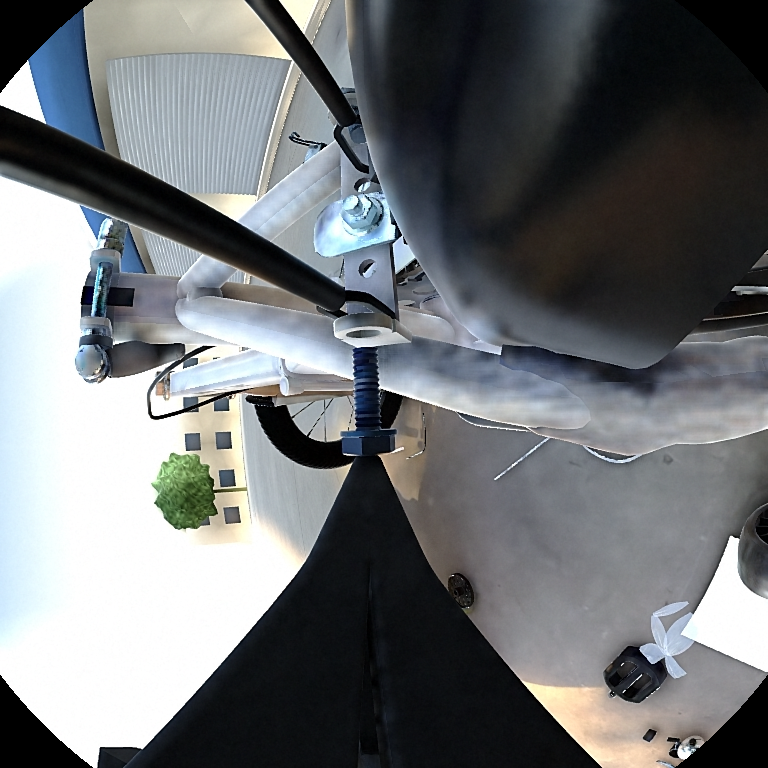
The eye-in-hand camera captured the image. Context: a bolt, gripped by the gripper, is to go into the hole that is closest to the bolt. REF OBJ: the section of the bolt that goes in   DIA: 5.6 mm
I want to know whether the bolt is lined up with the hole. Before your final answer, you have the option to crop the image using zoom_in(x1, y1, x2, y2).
zoom_in(240, 300, 440, 500)
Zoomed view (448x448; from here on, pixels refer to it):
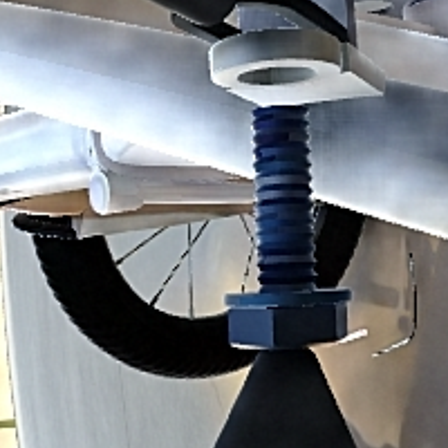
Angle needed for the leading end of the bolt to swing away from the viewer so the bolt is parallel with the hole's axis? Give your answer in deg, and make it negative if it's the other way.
-1
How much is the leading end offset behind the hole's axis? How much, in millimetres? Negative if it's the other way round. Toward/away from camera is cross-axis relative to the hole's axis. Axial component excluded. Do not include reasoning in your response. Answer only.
3.2
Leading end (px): (279,111)
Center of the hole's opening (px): (276,76)
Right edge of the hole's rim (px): (316,74)
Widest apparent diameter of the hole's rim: 78 px
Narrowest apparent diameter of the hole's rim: 19 px
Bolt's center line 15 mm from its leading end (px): (286,269)
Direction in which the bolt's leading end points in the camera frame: [-0.05, -0.99, 0.12]
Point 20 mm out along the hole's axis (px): (288,295)
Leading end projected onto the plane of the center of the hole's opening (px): (278,84)
